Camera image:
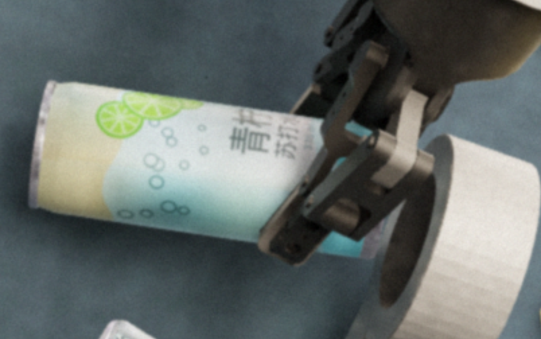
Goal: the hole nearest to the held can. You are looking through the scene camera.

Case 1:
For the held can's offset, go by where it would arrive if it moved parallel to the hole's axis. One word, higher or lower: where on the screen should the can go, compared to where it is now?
lower
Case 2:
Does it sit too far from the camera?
Yes.
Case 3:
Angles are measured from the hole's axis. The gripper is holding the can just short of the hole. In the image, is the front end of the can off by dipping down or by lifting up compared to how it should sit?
up
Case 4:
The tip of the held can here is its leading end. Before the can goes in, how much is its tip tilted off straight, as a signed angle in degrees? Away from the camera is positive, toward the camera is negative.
-8°
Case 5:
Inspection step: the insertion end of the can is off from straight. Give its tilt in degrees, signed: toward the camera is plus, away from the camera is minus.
8°
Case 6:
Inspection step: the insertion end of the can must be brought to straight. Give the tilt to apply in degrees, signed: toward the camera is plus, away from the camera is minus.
-8°
